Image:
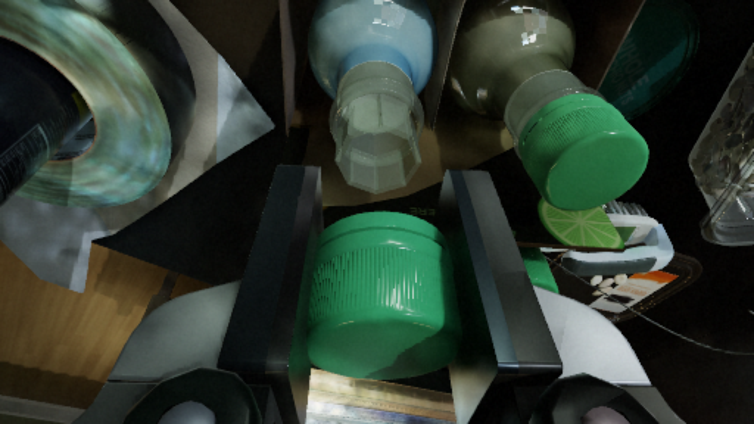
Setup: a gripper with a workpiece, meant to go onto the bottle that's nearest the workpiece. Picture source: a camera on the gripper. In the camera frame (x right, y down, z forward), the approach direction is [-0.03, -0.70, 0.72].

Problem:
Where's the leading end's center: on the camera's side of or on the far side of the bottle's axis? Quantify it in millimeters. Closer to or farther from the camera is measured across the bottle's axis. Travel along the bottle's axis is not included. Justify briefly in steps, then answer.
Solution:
Leading end at [380, 255], bottle at [378, 161]
Gap along the axis ≈ 28.7 mm
Pushed straight on, it lands at [376, 162]
Its miss has a component of 0.9 px away from the camera
Scale that way ≈ 3.36 px/mm
Offset = 0.9 / 3.36 = 0.3 mm
Answer: far side, 0.3 mm
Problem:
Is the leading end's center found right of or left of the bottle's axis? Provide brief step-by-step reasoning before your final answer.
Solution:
Leading end at [380, 255], bottle at [378, 161]
Gap along the axis ≈ 28.7 mm
Pushed straight on, it lands at [376, 162]
Its miss has a component of 2.6 px left
Scale that way ≈ 4.15 px/mm
Offset = 2.6 / 4.15 = 0.6 mm
Answer: left
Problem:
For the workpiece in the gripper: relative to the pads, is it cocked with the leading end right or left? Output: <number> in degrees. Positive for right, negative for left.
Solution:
0
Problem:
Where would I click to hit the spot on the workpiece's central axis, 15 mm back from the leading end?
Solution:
[382, 333]
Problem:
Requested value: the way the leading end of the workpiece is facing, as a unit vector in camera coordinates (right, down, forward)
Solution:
[-0.01, -0.74, 0.67]
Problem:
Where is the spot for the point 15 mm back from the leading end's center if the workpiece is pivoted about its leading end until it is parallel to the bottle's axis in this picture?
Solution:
[383, 330]
